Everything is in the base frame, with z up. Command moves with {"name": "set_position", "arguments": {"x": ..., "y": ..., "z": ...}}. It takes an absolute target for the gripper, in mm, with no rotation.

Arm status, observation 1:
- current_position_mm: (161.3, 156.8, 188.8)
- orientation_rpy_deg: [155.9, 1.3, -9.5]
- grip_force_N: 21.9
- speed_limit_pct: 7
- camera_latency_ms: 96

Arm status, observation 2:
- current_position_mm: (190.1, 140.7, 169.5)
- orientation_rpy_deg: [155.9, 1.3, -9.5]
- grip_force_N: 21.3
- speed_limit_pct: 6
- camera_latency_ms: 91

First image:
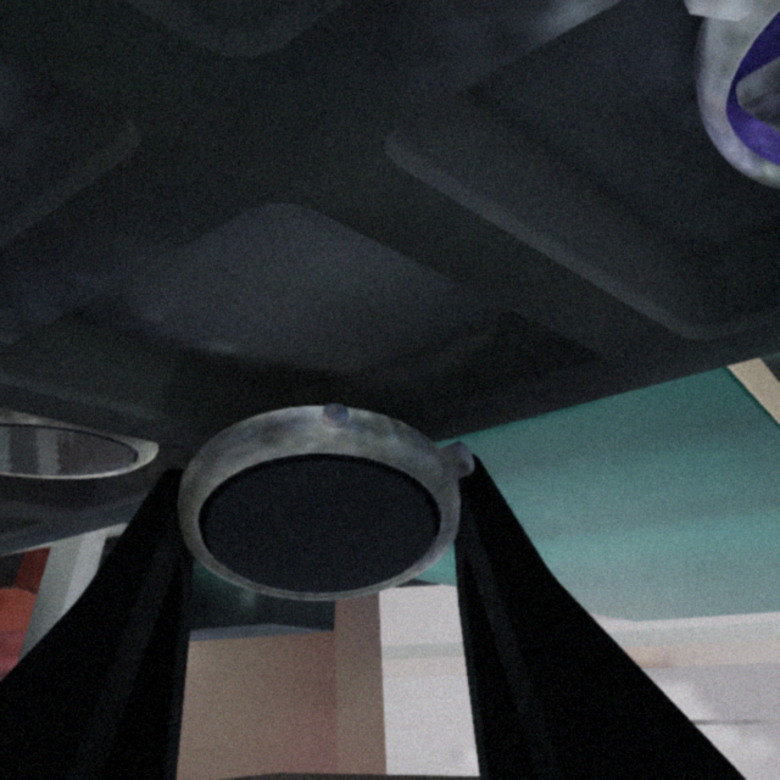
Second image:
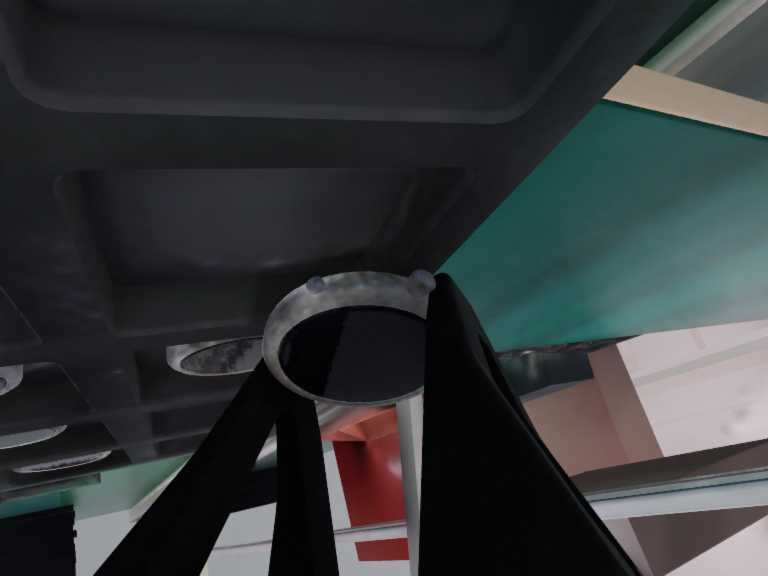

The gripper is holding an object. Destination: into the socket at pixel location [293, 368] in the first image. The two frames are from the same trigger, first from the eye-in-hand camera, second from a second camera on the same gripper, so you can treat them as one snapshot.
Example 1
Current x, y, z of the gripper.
(190.1, 140.7, 169.5)
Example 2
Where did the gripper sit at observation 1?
(161.3, 156.8, 188.8)
